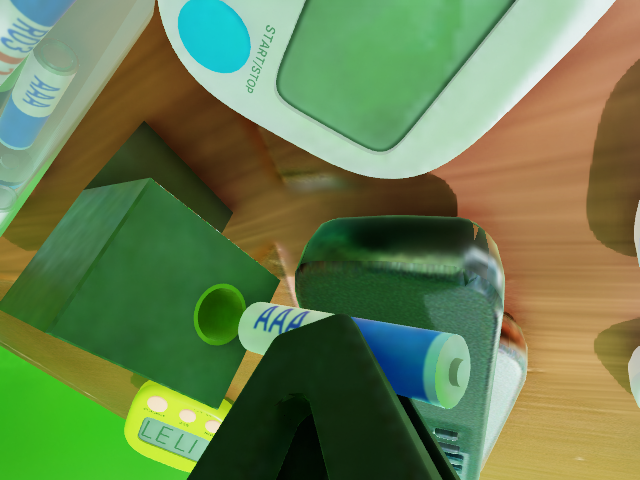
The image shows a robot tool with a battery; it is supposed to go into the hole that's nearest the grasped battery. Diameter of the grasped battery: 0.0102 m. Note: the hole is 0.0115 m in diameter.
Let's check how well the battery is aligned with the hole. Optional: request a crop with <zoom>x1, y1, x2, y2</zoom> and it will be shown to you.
<zoom>170, 210, 430, 470</zoom>
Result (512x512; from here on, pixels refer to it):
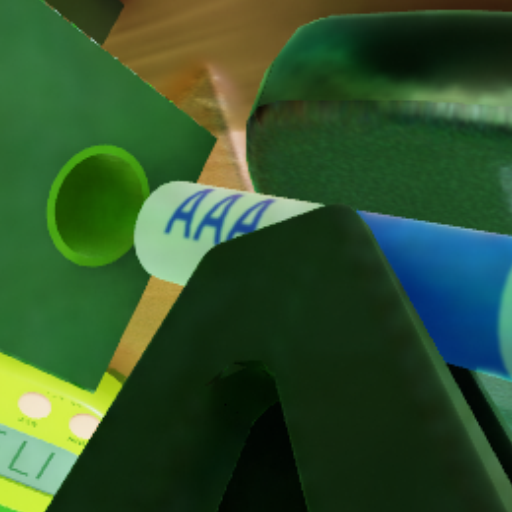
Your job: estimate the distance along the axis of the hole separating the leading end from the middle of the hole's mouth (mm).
9.7 mm
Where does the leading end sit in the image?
[171, 229]
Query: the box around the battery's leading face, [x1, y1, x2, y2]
[131, 180, 208, 278]
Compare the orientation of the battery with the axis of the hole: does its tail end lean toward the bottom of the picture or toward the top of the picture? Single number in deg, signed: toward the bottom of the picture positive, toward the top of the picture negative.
0
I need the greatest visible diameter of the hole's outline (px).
106 px
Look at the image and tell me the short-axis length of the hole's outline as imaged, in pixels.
86 px
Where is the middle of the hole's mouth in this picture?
[100, 205]
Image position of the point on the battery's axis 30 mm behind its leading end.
[400, 281]
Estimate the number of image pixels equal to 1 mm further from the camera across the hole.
7.5
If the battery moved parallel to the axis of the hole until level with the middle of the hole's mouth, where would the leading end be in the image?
[117, 217]
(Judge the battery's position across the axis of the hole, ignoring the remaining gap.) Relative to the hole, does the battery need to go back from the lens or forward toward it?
Forward toward the lens, 2.6 mm.
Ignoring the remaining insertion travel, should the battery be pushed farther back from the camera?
No.
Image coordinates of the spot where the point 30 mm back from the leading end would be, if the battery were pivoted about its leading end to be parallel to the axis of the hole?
[399, 281]
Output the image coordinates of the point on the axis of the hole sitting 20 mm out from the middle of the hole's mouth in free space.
[219, 231]
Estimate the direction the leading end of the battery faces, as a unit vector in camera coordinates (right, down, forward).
[-0.73, -0.01, 0.69]
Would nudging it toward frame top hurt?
No
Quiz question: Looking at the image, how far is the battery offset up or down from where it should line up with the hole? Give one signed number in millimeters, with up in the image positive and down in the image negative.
-0.8 mm
